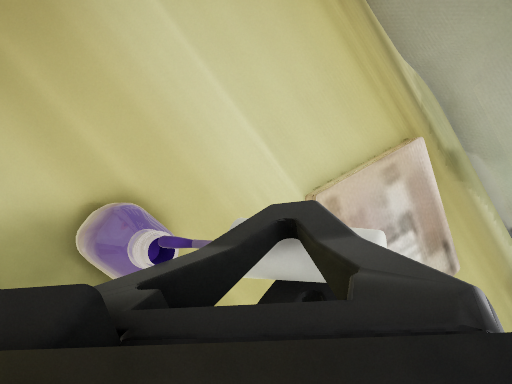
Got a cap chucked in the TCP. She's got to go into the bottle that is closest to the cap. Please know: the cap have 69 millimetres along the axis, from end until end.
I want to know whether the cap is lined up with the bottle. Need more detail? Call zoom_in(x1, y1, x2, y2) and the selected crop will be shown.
zoom_in(130, 180, 240, 290)
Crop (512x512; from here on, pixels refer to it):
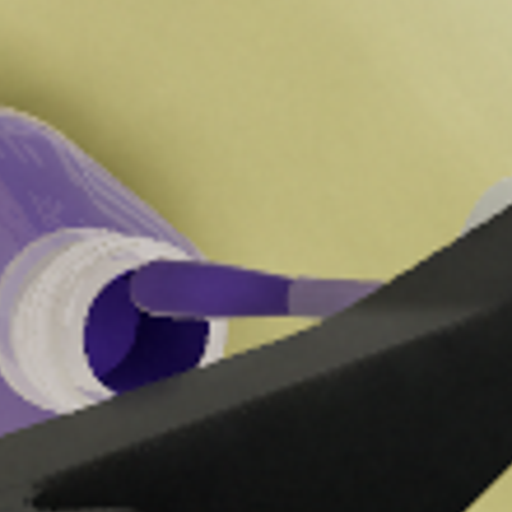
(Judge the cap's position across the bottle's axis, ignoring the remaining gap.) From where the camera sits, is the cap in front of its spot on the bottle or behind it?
in front
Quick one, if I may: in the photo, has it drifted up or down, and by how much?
Up, 3 mm
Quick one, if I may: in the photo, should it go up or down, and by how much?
Down, 3 mm
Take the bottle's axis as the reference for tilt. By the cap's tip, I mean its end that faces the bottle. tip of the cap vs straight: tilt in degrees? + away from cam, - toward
-31°
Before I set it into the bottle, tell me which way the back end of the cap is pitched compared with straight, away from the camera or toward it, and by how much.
Away from the camera by 31°
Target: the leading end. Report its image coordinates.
(141, 285)
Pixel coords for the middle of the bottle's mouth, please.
(148, 333)
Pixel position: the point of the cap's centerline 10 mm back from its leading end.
(266, 294)
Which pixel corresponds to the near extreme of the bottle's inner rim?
(86, 323)
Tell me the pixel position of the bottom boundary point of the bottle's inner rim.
(135, 398)
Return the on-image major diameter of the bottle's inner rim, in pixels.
133 px
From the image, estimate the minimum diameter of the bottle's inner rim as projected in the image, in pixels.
120 px
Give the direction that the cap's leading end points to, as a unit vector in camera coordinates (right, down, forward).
[-0.91, -0.02, 0.41]
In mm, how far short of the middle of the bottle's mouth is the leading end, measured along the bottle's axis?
2 mm
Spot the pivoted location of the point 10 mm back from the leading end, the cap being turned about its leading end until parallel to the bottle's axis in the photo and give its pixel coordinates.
(203, 294)
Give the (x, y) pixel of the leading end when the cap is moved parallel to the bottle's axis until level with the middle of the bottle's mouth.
(129, 283)
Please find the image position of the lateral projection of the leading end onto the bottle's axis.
(159, 335)
